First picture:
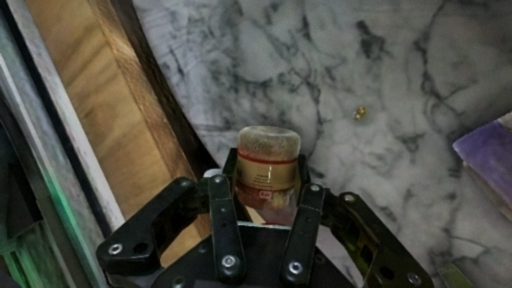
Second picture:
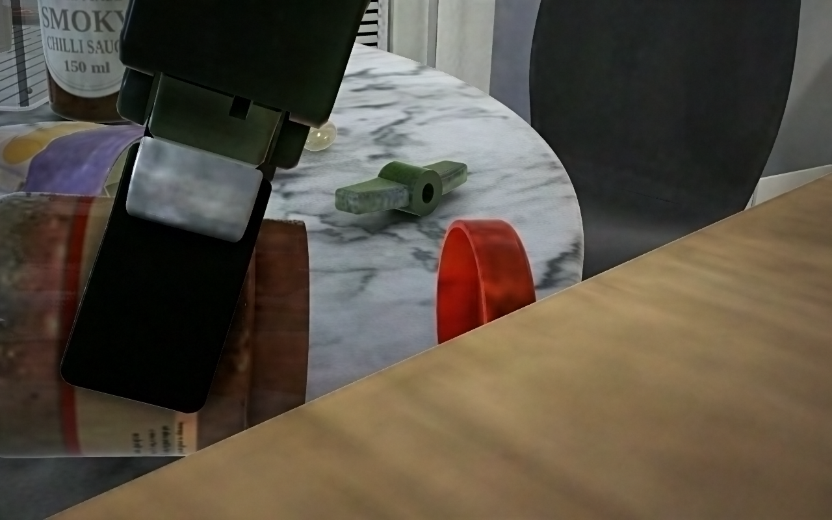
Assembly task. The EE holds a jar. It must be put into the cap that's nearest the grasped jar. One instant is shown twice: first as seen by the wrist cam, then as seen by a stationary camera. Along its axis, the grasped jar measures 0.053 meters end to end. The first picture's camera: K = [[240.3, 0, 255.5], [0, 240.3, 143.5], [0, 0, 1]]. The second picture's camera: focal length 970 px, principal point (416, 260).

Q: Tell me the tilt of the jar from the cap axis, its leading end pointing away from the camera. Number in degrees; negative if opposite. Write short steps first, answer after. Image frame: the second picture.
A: Leading end at (298, 329)
30 mm back along its center line: (125, 326)
If it were straight, that would be at (125, 335)
The difference has a component of 0.3 px nearer to the camera
At about 0.6 px/mm, that's 0.3 / 0.6 = 0.5 mm
Its tail end leans asin(0.5 / 30) = 1° that way, so its leading end points further from the camera
=> 1

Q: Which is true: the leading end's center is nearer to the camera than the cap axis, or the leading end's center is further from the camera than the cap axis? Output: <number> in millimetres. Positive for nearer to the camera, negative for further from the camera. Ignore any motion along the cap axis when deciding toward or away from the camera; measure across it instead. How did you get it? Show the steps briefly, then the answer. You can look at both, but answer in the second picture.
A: The second picture: leading end at (298, 329), cap at (458, 326)
The first picture: leading end at (263, 197), cap at (276, 236)
Let g be the gap along the axis, d the offset away from the second picture's camera, and s the offset downward in the second picture
s ≈ -0.6 mm
In the second picture it looks 28.7 mm out along the axis: 0.97 g + 0.23 d = 28.7
In the first picture it looks -13.9 mm across the axis (right is positive): 0.97 d - 0.22 s = -13.9
Solving: g = 33.0 mm, d = -14.5 mm
=> 14.5

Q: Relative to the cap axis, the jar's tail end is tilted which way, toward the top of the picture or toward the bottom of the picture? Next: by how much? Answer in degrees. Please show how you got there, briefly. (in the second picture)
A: Leading end at (298, 329)
30 mm back along its center line: (125, 326)
If it were straight, that would be at (125, 335)
The difference has a component of 9.1 px toward the top of the picture
At about 5.76 px/mm, that's 9.1 / 5.76 = 1.6 mm
Its tail end leans asin(1.6 / 30) = 3° that way, so its leading end points toward the bottom of the picture
=> 3° up
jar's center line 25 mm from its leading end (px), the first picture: (266, 167)
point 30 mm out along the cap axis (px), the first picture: (280, 201)
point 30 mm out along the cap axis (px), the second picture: (308, 332)
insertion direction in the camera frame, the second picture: [0.98, -0.02, 0.19]
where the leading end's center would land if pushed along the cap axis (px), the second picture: (476, 323)
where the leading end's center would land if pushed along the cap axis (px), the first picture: (258, 235)

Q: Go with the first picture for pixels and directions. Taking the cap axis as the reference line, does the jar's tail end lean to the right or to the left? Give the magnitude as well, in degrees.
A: 0°
